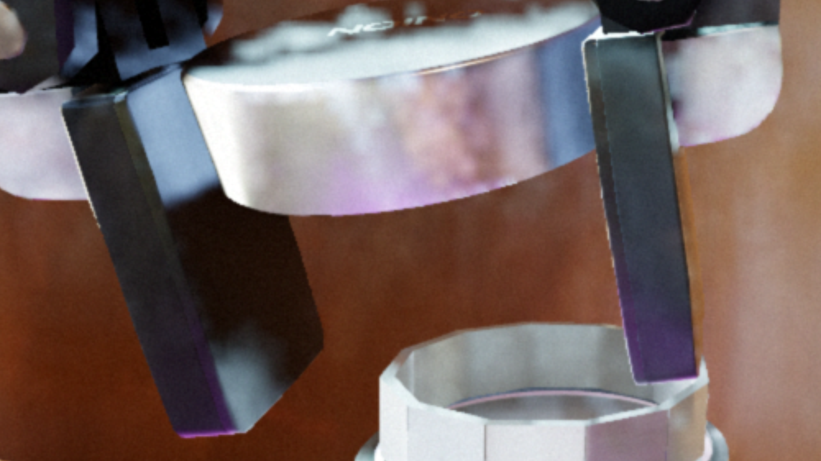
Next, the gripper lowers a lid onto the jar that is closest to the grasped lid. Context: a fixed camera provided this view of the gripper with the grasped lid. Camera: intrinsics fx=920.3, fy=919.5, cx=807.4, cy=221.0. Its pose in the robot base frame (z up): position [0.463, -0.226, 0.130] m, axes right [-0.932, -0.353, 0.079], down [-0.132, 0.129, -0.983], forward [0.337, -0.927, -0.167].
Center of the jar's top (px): [552, 365]
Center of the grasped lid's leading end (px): [439, 135]
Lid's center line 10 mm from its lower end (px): [415, 48]
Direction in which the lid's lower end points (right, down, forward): [0.08, 0.90, 0.42]
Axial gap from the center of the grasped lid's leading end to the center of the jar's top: 27 mm
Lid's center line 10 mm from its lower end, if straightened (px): [440, 46]
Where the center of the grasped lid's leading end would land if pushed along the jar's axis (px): [436, 360]
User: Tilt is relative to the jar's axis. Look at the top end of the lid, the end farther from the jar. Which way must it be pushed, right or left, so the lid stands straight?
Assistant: Right
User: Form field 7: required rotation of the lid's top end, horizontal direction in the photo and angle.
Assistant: Right, 13°
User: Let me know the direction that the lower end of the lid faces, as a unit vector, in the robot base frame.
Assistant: [-0.05, -0.31, -0.95]
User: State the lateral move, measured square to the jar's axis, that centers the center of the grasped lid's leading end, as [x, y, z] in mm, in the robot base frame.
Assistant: [-12.0, -6.0, 0.0]
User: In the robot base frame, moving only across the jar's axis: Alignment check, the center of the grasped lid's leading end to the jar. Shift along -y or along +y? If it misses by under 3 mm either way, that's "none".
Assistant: -y
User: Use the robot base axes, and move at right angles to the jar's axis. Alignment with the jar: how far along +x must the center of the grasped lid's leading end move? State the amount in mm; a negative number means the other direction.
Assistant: -12
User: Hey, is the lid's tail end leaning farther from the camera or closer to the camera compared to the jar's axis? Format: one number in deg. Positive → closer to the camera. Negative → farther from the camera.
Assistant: +12
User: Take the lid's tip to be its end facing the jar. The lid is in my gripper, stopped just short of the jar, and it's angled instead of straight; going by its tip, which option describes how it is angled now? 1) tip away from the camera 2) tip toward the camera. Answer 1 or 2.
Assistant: 1
